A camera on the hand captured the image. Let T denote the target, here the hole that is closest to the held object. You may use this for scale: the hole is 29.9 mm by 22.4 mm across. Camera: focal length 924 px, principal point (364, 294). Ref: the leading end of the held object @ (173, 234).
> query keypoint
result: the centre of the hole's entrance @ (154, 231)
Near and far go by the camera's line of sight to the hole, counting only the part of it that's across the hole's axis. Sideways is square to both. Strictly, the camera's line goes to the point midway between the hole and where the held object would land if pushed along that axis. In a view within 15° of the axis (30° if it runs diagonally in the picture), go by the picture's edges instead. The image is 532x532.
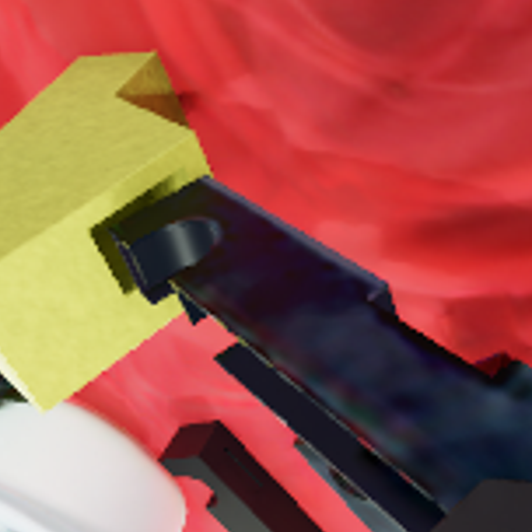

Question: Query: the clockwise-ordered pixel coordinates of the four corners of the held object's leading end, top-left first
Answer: (107, 229), (205, 173), (232, 239), (141, 295)

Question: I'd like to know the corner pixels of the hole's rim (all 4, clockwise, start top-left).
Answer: (86, 230), (184, 165), (215, 233), (125, 297)

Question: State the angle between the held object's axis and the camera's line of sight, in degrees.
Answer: 32 degrees

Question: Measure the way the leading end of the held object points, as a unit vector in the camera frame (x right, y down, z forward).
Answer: [-0.58, -0.37, 0.72]

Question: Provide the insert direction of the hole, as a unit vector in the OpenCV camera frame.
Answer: [-0.65, -0.35, 0.68]

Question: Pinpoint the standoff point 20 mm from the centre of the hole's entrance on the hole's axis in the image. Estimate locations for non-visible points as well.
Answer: (195, 257)

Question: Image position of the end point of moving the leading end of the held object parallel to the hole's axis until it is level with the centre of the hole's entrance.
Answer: (167, 231)

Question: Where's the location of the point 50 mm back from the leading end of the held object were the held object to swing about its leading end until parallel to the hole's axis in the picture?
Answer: (287, 304)

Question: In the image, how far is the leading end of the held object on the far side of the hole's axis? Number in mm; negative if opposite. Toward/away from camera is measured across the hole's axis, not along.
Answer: 3

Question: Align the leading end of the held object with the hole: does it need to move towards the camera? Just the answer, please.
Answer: Yes

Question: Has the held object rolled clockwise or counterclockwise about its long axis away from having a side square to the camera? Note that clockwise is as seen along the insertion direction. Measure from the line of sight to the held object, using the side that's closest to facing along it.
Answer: Clockwise

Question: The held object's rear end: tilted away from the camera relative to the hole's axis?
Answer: No

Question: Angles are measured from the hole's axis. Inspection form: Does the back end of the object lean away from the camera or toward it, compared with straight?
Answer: The back end leans 4° toward the camera.

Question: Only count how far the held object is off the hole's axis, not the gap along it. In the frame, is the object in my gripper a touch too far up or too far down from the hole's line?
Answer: up

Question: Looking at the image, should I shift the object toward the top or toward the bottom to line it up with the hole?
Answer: Shift it toward the bottom of the image.

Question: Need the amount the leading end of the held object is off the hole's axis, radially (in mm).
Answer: 4 mm
